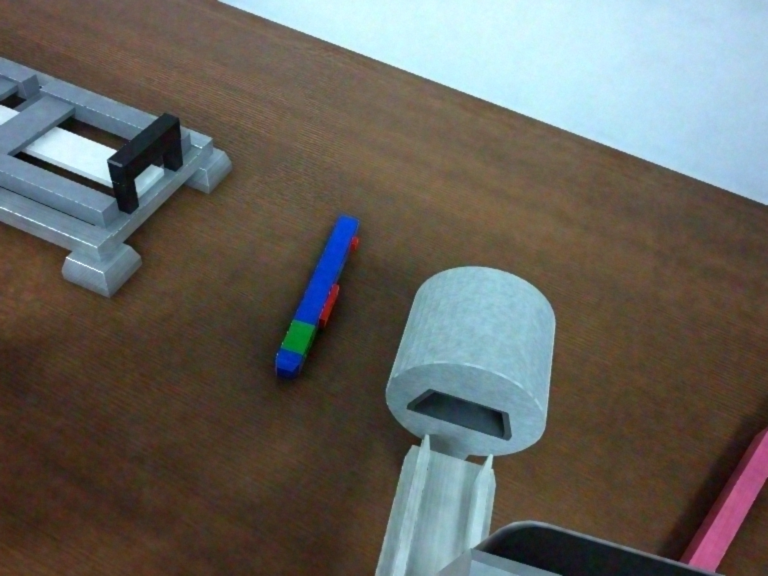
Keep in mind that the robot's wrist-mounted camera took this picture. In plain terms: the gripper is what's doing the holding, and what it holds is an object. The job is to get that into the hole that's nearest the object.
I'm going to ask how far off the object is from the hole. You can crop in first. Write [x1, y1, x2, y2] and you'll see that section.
[300, 246, 630, 576]
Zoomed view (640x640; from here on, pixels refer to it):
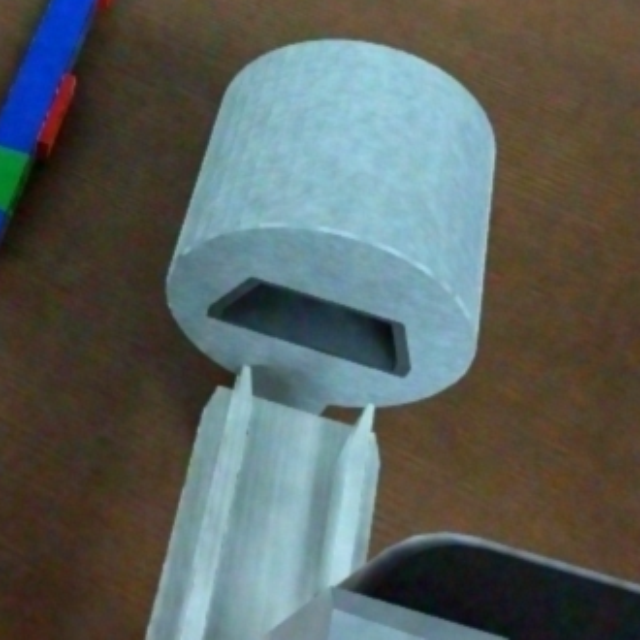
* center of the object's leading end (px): (301,400)
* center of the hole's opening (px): (315,324)
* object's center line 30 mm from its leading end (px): (266,579)
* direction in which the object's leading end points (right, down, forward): [0.25, -0.71, 0.66]
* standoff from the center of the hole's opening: 17 mm
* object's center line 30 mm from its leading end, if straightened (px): (264,578)
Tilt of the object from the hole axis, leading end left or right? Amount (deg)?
left, 1°
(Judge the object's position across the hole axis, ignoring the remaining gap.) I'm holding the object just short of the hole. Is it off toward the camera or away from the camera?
It's off toward the camera.
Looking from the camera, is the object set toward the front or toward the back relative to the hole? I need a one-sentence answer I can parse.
It is set toward the front.
